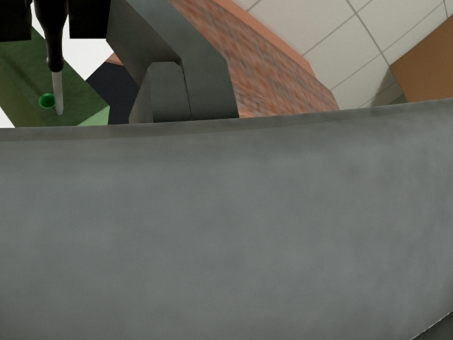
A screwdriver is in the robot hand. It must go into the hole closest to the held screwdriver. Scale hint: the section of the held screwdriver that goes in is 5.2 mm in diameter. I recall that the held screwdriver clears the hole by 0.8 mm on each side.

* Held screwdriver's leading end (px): (59, 114)
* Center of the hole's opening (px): (47, 100)
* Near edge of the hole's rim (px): (48, 107)

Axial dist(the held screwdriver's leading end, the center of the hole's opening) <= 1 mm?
Yes
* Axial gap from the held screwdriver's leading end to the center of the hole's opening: 0 mm
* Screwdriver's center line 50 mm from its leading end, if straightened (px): (53, 21)
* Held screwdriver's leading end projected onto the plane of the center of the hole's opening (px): (59, 114)

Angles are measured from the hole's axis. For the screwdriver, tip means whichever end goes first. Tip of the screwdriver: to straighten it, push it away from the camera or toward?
Toward

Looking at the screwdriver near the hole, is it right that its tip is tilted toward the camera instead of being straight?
No

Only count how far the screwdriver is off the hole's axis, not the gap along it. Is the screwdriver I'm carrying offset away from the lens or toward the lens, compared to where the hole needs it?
It's offset toward the lens.

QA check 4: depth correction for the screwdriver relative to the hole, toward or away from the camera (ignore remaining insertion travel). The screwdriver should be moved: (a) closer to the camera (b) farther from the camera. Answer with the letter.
b
